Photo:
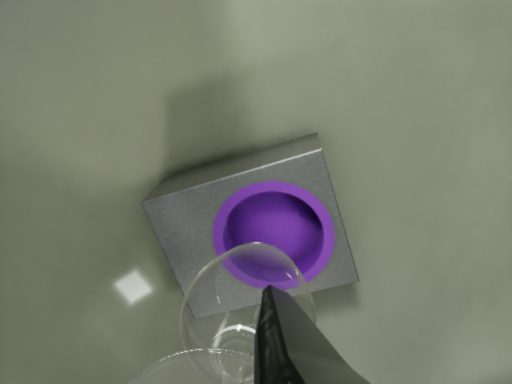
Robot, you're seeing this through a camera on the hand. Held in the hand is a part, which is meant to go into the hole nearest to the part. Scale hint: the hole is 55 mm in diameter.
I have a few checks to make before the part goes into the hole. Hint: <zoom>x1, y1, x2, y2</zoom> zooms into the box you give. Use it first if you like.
<zoom>120, 74, 430, 384</zoom>
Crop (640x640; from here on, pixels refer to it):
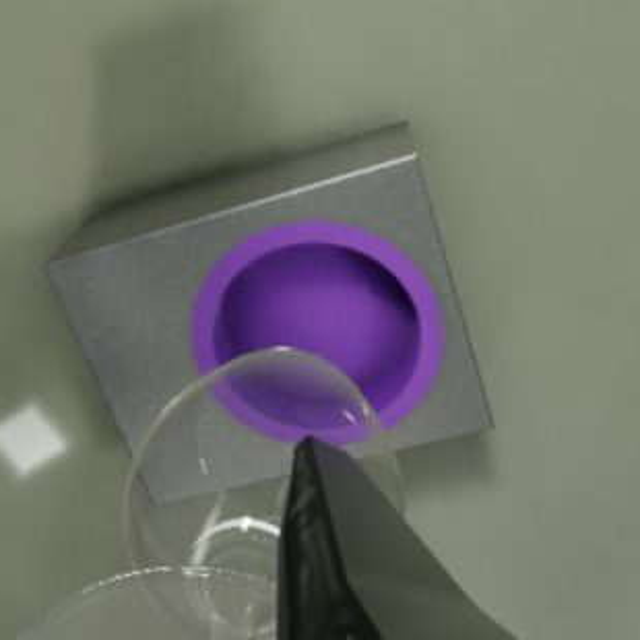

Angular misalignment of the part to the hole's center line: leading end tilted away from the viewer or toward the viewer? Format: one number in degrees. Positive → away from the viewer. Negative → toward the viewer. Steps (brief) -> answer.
If it were straight, the part would be seen about 34° from end-on
It's seen about 20° from end-on
Its rear end leans 34 - 20 = 14° toward the viewer, so its leading end points away from the viewer
Answer: 14

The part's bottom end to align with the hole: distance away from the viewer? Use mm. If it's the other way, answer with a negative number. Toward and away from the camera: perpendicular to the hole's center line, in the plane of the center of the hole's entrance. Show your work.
Leading end at (282, 433), hole at (315, 340)
Gap along the axis ≈ 9.4 mm
Pushed straight in, it lands at (285, 414)
Its miss has a component of 77.6 px away from the viewer
Scale that way ≈ 3.25 px/mm
Offset = 77.6 / 3.25 = 23.9 mm
Answer: -23.9

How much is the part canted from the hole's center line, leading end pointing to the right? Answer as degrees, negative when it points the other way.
2

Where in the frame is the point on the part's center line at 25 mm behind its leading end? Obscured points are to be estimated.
(273, 470)

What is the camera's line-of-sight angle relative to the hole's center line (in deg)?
27

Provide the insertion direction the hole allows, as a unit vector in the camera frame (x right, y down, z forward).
[0.08, -0.35, 0.93]

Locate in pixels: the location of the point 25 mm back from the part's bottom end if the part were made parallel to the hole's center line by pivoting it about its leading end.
(273, 494)
